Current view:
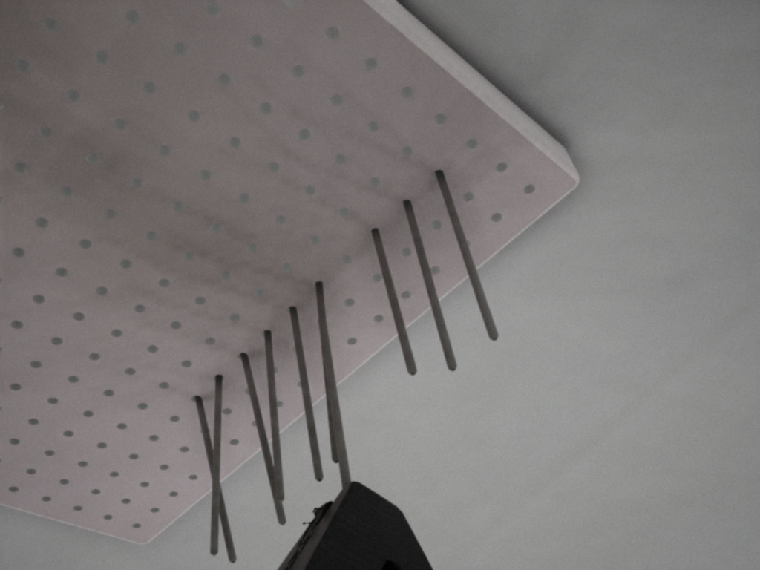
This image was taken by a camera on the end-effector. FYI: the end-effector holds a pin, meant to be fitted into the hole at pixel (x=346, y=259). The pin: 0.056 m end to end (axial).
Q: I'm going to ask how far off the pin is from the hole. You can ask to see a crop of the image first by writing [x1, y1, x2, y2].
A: [180, 190, 460, 470]
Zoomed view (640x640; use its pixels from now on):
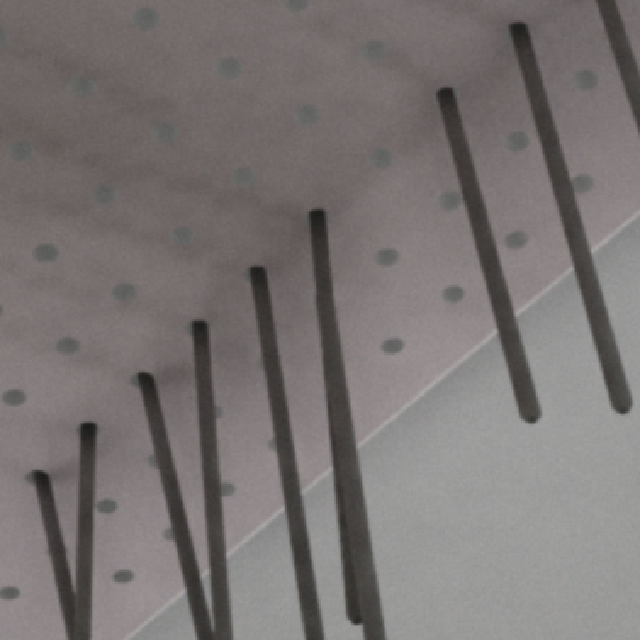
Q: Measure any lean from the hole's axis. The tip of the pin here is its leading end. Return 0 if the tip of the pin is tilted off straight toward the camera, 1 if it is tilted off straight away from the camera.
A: 1
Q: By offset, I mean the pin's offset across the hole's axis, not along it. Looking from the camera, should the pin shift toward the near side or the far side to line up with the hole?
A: Far side
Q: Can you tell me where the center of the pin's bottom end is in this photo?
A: (323, 292)
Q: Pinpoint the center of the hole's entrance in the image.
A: (380, 159)
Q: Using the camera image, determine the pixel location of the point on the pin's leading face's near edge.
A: (322, 286)
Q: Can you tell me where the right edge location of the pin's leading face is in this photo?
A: (332, 291)
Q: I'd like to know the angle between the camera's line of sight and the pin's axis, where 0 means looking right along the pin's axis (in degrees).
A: 43 degrees
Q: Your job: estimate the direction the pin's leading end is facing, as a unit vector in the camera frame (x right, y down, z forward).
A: [-0.15, -0.65, 0.75]
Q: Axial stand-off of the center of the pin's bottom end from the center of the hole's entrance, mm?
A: 18.5 mm
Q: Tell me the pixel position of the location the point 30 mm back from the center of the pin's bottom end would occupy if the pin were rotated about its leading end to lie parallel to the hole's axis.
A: (361, 558)
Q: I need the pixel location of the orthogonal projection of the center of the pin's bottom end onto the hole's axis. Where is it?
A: (405, 292)
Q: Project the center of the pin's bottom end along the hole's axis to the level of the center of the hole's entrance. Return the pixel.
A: (304, 158)
